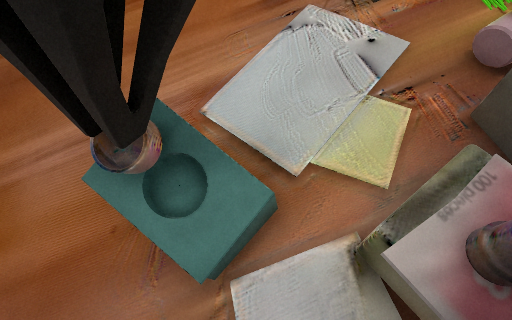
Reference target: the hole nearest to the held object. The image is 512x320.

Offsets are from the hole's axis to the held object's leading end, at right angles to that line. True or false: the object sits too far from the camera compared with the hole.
True
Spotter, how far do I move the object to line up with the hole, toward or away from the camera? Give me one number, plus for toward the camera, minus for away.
+19.8 mm
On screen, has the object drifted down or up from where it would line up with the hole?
Up
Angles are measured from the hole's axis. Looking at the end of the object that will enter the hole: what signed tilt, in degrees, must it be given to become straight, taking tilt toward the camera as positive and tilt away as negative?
-7.5°
